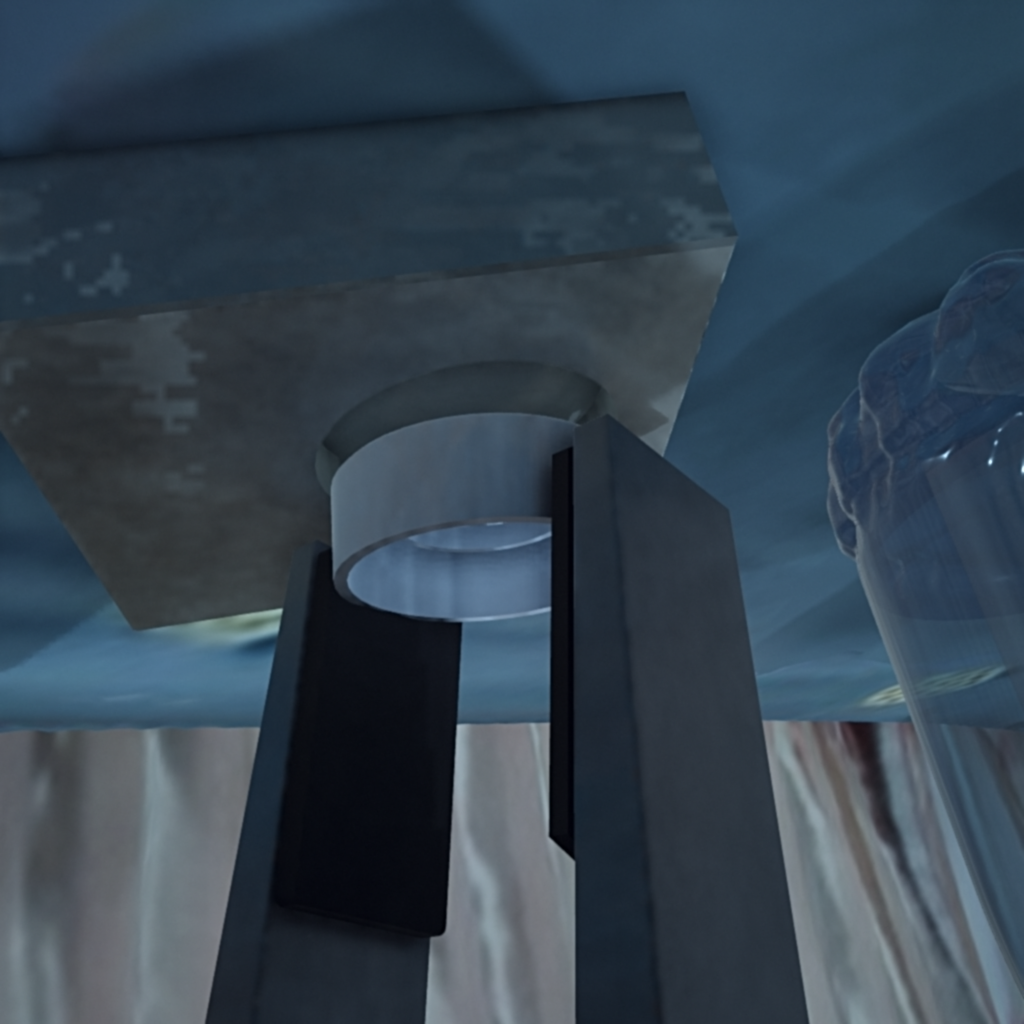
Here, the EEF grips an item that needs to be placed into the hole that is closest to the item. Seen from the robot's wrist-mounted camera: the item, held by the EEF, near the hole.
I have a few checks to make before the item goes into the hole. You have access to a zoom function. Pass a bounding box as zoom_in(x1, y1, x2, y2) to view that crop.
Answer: zoom_in(230, 180, 840, 790)
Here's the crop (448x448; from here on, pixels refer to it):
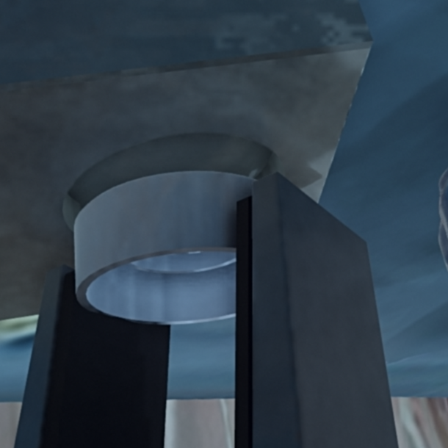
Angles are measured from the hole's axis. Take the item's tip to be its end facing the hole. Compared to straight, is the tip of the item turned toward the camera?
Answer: Yes
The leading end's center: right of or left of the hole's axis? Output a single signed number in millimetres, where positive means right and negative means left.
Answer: 0.5
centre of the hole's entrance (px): (175, 199)
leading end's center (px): (183, 218)
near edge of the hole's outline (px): (162, 136)
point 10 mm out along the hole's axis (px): (186, 254)
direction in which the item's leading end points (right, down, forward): [-0.09, -0.92, 0.38]
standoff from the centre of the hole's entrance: 3.4 mm
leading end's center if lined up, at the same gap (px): (179, 217)
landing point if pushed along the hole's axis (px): (179, 200)
